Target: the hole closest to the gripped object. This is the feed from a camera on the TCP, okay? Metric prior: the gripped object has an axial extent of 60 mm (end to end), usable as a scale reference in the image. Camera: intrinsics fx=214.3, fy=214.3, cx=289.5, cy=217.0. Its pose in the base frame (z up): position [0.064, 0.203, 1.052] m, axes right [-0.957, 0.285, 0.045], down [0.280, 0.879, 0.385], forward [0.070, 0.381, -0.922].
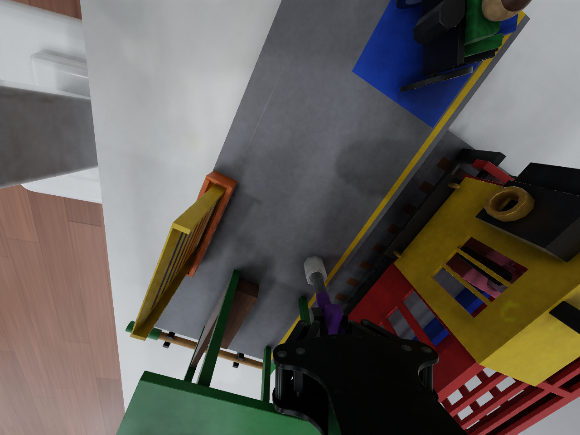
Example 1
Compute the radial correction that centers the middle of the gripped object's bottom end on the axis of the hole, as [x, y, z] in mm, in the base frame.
[0.6, 2.6, 0.0]

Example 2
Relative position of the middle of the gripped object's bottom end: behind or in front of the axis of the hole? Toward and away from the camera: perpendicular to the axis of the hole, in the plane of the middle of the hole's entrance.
in front

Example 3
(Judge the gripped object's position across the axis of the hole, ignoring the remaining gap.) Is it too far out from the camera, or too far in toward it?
Too far in toward the camera, 2.6 mm.

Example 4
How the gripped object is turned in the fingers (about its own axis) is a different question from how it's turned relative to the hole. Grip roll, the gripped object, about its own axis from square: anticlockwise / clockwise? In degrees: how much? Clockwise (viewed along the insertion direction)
Unclear from this view: probably between 30 degrees clockwise and 9 degrees anticlockwise. A closer look or another angle would help.

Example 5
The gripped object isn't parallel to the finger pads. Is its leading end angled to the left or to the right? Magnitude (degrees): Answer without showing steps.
0 degrees

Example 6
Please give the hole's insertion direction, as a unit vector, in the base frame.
[0.00, 0.00, -1.00]

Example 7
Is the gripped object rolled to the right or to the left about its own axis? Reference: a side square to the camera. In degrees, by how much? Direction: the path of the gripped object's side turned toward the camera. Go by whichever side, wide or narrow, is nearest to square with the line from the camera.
Unclear from this view: probably between 14 degrees right and 54 degrees right. A closer look or another angle would help.

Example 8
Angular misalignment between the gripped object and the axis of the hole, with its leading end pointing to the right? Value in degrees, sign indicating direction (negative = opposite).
0

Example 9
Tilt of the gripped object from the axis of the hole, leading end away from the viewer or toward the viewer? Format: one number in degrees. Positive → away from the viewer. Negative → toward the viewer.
0

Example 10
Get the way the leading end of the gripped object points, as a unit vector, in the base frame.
[0.00, -0.01, -1.00]

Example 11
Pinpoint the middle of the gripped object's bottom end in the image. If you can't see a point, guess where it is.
(317, 279)

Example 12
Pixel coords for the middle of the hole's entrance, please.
(316, 277)

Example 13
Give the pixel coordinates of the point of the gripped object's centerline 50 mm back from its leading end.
(328, 319)

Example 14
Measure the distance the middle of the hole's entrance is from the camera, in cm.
24.0 cm

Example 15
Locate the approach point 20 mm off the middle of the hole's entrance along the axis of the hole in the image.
(320, 290)

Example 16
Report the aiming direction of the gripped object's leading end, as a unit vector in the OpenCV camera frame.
[-0.05, -0.39, 0.92]

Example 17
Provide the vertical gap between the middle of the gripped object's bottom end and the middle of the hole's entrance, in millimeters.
6.9 mm

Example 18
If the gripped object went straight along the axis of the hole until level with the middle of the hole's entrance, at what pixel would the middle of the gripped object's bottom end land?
(316, 275)

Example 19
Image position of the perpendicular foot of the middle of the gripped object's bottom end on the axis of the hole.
(318, 281)
